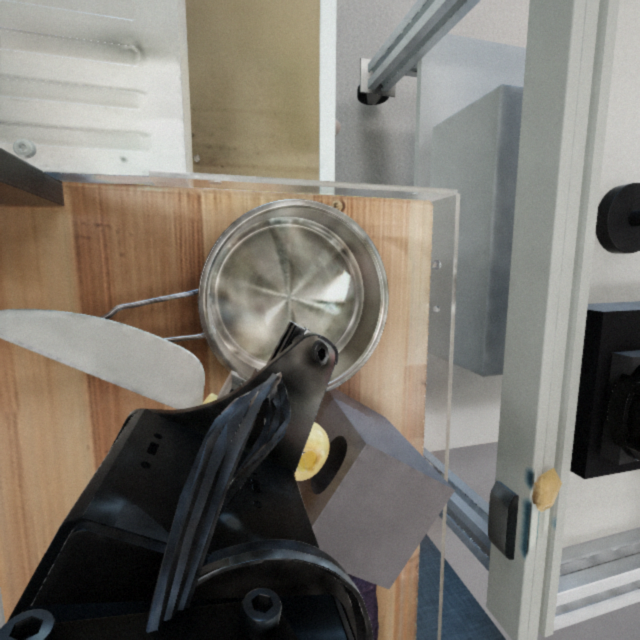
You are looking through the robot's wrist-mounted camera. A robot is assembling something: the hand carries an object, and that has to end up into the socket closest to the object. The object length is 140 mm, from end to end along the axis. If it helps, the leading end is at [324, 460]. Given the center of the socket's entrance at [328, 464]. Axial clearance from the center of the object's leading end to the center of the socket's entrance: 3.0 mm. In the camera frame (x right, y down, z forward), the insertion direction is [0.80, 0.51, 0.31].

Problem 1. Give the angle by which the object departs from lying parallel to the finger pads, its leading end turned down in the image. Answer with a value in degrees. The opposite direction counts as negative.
+1
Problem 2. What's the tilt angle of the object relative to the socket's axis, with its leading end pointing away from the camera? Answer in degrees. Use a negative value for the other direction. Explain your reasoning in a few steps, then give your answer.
Leading end at [324, 460]
50 mm back along its center line: [222, 411]
If it were straight, that would be at [224, 411]
The difference has a component of 2.8 px farther from the camera
At about 0.52 px/mm, that's 2.8 / 0.52 = 5.4 mm
Its tail end leans asin(5.4 / 50) = 6° that way, so its leading end points closer to the camera
Answer: -6
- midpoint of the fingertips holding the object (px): [233, 415]
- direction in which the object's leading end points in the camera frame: [0.85, 0.49, 0.21]
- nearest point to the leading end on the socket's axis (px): [323, 461]
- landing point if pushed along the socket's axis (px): [329, 463]
